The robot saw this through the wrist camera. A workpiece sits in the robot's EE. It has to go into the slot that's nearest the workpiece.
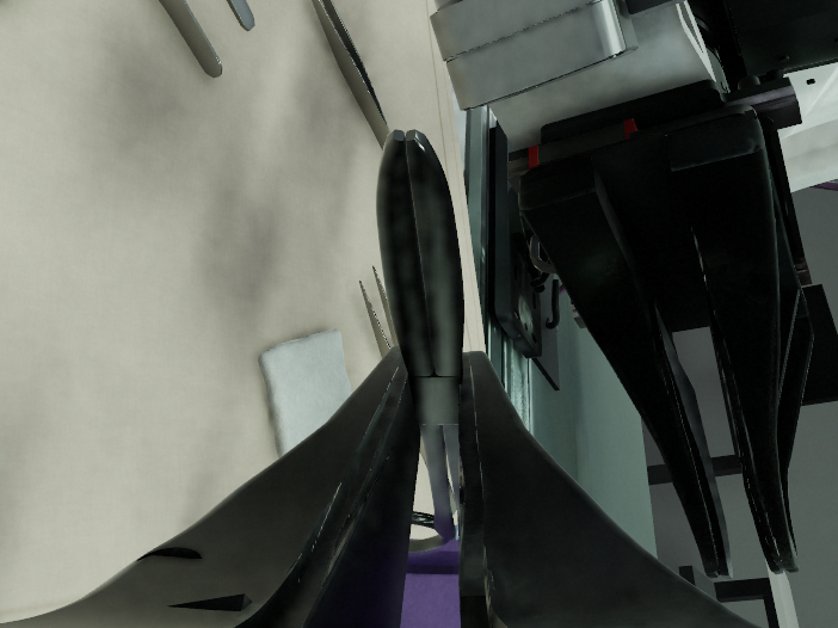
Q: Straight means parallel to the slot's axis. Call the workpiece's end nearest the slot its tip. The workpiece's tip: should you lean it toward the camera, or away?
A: toward

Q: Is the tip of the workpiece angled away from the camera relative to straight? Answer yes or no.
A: yes

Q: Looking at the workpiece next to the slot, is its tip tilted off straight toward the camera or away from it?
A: Its tip is tilted off away from the camera.

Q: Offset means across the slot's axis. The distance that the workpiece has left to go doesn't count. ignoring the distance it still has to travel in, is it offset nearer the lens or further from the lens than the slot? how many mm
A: nearer the lens, 5 mm
